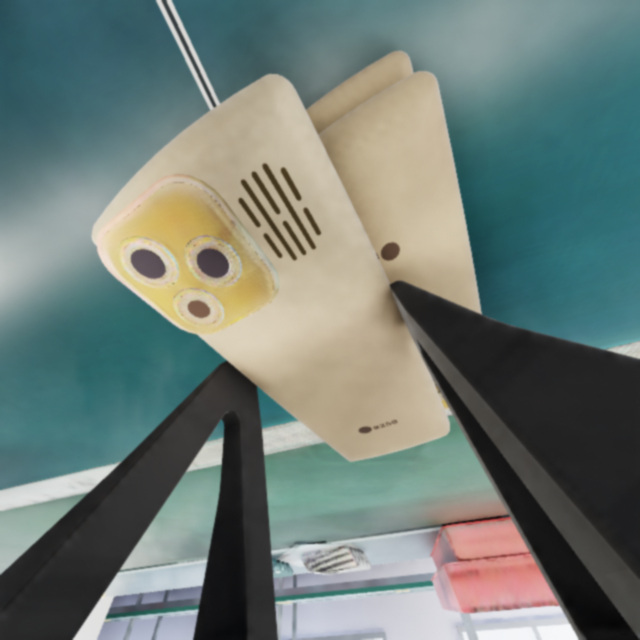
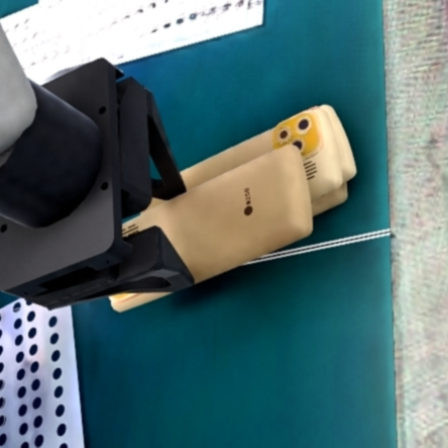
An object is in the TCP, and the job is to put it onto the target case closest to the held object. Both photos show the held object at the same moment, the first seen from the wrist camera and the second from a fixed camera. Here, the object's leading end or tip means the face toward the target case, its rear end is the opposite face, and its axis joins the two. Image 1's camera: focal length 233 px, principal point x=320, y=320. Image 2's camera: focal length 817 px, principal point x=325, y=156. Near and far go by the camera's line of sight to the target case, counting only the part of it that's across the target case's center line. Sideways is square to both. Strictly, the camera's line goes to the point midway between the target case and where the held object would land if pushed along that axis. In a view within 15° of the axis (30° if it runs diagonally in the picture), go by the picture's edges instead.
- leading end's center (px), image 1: x=332, y=358
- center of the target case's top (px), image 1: x=411, y=334
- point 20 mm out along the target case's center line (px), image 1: x=435, y=378
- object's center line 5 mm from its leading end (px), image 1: x=333, y=369
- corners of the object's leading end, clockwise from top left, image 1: x=82, y=225, x=285, y=42, x=451, y=421, x=346, y=451
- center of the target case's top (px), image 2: x=228, y=185
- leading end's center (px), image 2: x=205, y=232
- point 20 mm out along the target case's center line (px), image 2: x=207, y=172
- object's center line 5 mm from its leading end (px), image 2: x=199, y=229
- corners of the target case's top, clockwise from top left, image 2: x=138, y=193, x=315, y=104, x=332, y=175, x=144, y=262
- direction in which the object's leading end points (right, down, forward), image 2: [0.51, 0.37, 0.78]
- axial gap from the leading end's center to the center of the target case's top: 8.0 mm
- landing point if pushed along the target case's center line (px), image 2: x=213, y=236
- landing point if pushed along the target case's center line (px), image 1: x=330, y=342
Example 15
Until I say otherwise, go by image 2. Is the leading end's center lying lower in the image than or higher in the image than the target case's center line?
lower
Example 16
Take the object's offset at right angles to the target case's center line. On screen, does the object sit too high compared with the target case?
No
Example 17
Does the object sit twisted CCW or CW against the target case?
It sits twisted 2° CW.
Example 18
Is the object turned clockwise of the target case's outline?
Yes.
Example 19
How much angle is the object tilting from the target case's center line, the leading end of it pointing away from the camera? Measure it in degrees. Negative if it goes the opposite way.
-1
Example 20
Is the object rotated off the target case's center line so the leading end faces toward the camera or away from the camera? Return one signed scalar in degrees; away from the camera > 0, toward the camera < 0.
-1
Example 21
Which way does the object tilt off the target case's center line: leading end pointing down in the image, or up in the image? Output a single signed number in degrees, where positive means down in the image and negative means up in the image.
-1
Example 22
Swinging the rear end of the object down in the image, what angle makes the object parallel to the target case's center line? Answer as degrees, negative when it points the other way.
-1
